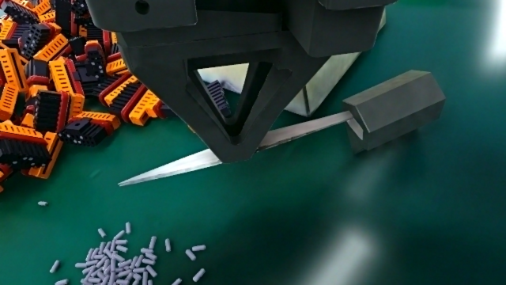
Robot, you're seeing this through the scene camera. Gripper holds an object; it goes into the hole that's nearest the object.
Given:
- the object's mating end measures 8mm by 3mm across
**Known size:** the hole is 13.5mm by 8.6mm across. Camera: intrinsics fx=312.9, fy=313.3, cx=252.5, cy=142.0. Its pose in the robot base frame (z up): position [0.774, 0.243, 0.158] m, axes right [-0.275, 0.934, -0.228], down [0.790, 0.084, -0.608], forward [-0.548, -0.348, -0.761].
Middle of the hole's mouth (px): (354, 125)
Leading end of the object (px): (351, 114)
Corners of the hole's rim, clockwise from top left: (347, 111), (361, 128), (361, 139), (347, 122)
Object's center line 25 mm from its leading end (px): (305, 128)
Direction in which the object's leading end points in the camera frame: [0.96, -0.29, 0.05]
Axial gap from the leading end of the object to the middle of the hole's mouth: 0.3 mm
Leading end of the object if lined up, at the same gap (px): (353, 125)
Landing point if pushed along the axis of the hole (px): (351, 114)
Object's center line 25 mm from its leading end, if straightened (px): (307, 134)

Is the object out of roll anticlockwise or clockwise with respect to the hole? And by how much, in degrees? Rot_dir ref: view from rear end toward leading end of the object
Unclear from this view: probably between 5° clockwise and 25° anticlockwise. I'd look again from closer, or from another side.

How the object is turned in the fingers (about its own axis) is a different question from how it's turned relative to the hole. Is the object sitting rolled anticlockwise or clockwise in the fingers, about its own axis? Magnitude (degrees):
Hard to tell from this view: somewhere between 15° clockwise and 16° anticlockwise. A closer look or another angle would help.

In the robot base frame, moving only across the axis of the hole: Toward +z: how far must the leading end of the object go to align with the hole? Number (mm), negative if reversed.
-6.1

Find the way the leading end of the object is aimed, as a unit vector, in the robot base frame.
[-0.52, 0.85, -0.08]

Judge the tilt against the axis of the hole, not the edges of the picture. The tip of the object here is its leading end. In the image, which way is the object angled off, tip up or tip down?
Tip down

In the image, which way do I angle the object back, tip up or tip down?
Tip up

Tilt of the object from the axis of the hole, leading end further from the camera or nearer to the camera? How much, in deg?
Further, 1°

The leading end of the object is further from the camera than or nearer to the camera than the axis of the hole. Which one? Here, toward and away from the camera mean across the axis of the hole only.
Nearer

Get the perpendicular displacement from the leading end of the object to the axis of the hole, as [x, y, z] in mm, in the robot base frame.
[2.2, 1.6, -6.1]
